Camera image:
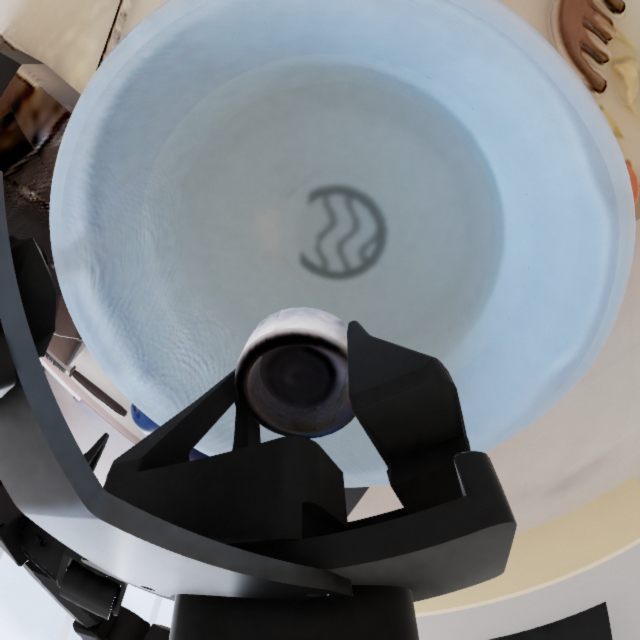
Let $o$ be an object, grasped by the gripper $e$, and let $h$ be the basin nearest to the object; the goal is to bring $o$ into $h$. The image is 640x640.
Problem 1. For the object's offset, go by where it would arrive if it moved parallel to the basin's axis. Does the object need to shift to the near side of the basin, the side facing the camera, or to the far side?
near
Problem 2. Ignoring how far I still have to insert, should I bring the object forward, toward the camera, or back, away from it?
I should bring it forward.
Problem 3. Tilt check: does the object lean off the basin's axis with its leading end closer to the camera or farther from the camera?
Farther
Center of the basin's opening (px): (317, 301)
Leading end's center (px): (303, 365)
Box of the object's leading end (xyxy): [245, 307, 364, 413]
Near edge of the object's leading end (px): (316, 308)
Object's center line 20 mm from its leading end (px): (299, 389)
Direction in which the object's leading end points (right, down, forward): [0.05, -0.36, 0.93]
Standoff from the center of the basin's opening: 6.2 mm
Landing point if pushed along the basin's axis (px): (305, 356)
